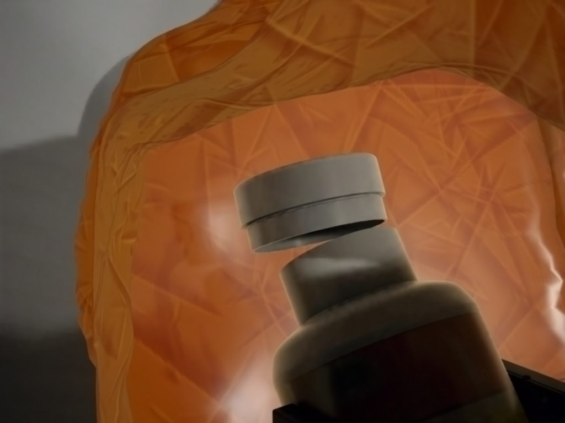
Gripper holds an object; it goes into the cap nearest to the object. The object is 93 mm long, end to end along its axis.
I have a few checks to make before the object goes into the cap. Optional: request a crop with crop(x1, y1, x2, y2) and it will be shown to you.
crop(190, 83, 530, 423)
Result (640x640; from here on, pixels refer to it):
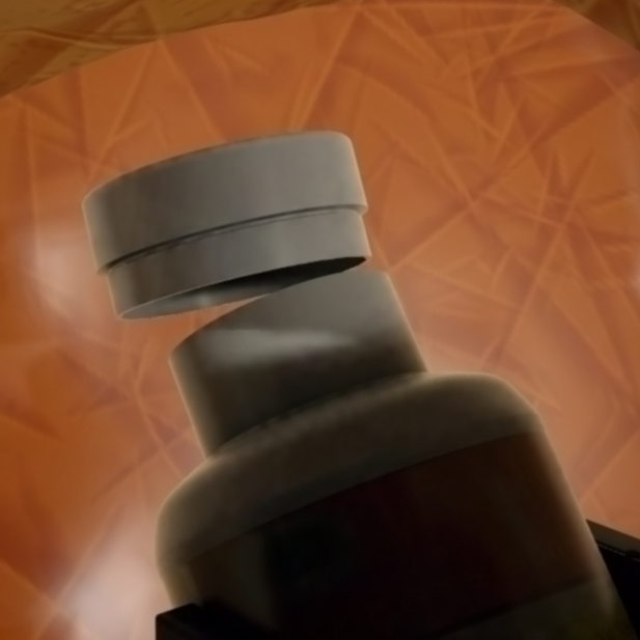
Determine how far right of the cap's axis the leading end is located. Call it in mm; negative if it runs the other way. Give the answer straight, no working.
4
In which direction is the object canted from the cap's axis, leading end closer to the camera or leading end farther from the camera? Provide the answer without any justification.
farther
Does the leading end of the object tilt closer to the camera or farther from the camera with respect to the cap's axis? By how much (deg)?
farther, 10 degrees
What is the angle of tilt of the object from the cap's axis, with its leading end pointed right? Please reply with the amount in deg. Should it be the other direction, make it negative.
-8
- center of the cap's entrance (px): [243, 288]
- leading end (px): [279, 321]
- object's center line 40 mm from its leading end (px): [389, 597]
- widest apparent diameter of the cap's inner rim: 250 px
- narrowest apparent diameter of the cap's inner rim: 23 px
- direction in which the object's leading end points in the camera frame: [-0.34, -0.89, 0.30]
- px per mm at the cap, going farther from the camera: 0.7
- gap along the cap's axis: 6 mm
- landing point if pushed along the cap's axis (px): [269, 280]
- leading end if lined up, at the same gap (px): [253, 328]
